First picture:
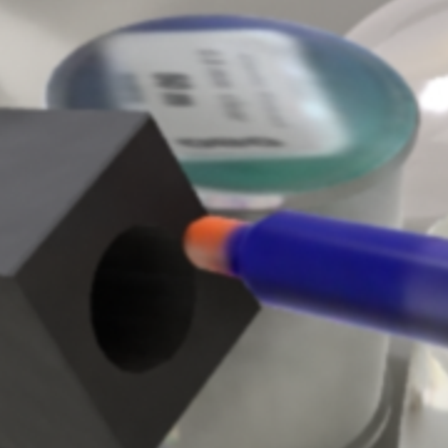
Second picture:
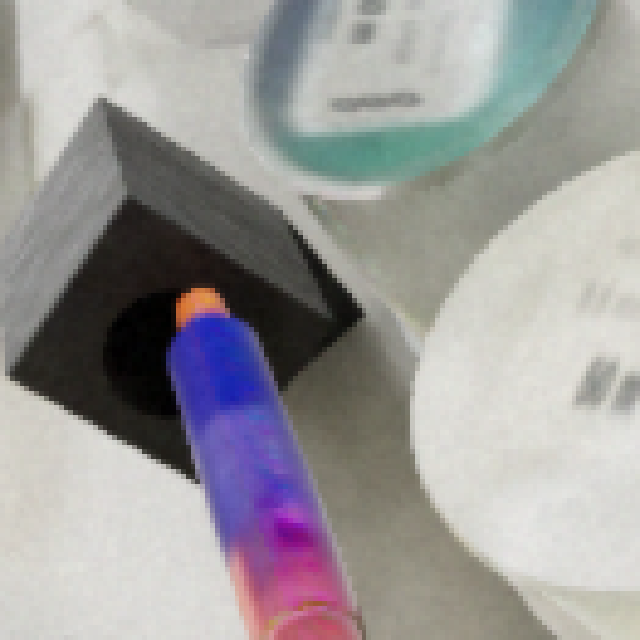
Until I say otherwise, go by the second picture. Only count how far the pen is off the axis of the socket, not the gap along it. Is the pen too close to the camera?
Yes.
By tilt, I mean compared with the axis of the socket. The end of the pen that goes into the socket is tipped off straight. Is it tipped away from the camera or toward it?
toward
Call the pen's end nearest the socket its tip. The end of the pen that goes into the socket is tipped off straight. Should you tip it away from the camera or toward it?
away
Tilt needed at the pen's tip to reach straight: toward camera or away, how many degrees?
Away, 5°
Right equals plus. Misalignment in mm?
5 mm
